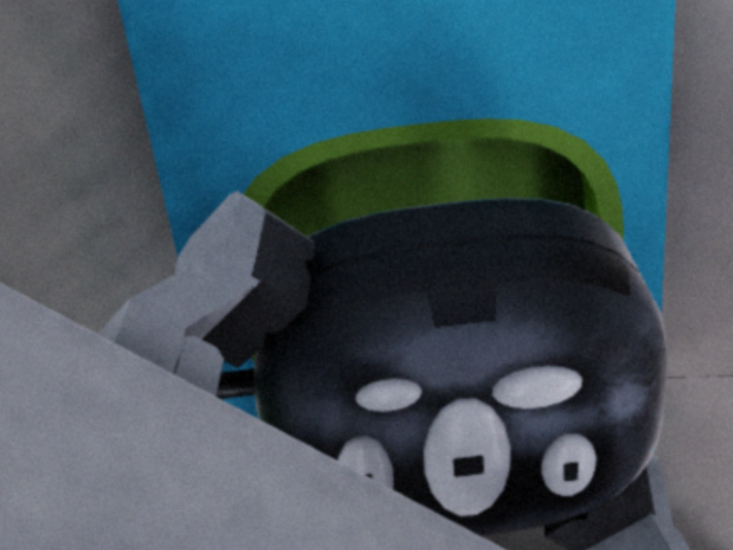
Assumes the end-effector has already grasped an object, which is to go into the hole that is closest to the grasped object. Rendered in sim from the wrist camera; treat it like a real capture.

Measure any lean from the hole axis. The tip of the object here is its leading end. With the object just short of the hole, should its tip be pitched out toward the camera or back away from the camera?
Back away from the camera
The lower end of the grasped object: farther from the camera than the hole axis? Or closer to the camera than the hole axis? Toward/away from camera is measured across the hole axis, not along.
closer
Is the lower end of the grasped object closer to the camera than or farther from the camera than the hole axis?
closer
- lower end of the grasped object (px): (447, 330)
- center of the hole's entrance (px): (430, 277)
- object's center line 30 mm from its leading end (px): (473, 448)
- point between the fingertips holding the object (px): (439, 350)
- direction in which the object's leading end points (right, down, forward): [-0.10, -0.55, 0.83]
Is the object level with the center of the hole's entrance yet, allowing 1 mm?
no
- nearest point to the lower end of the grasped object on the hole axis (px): (443, 335)
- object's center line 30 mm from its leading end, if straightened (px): (473, 438)
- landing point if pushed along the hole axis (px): (434, 272)
